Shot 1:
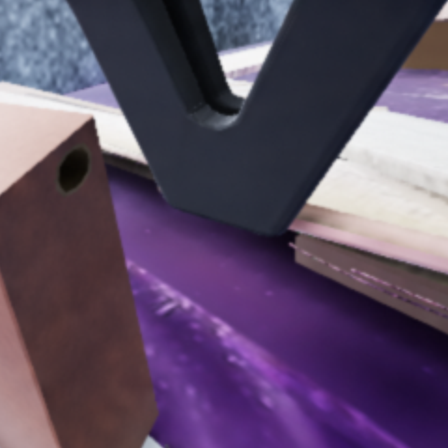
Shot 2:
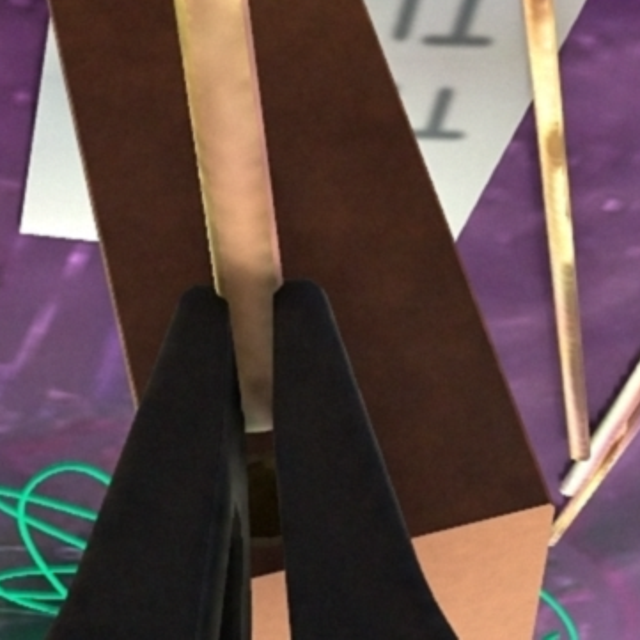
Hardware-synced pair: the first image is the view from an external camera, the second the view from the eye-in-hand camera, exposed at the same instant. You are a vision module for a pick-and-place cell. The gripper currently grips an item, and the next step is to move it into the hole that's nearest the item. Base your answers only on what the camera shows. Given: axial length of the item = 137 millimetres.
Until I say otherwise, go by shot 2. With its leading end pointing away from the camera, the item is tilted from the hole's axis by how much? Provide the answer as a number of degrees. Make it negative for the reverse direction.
-3

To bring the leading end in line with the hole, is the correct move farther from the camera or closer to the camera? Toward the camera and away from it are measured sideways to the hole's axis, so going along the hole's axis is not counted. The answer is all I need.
Farther

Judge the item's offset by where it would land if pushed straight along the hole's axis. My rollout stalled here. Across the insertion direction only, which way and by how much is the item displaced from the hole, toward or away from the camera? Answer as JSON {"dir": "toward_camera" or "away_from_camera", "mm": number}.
{"dir": "toward_camera", "mm": 2.2}
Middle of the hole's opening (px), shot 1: (74, 169)
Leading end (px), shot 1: (165, 180)
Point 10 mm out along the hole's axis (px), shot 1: (121, 181)
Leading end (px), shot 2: (267, 415)
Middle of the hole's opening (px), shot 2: (270, 497)
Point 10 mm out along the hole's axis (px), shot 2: (265, 441)
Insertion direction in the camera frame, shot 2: [0.03, 0.65, 0.76]
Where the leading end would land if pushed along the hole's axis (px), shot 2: (276, 520)
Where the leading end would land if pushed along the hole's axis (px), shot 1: (72, 159)

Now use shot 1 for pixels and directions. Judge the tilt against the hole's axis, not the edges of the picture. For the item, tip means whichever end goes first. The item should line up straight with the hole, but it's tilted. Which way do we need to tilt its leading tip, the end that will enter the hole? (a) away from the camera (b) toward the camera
a

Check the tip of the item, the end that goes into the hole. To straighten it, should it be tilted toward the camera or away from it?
Away from it
